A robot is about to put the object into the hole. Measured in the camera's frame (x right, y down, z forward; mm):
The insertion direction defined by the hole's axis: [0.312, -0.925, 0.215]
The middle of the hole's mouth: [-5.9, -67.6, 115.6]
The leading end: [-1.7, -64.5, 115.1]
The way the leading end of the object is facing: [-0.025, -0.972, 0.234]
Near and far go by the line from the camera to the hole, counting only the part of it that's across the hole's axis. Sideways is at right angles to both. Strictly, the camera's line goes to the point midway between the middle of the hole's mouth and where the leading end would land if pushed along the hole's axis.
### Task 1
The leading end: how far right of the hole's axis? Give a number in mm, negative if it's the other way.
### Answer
4.8
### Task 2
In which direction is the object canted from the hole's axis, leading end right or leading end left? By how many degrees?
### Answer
18.5° left
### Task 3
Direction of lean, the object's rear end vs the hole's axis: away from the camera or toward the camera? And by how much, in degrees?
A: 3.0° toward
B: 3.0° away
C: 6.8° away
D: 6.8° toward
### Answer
D
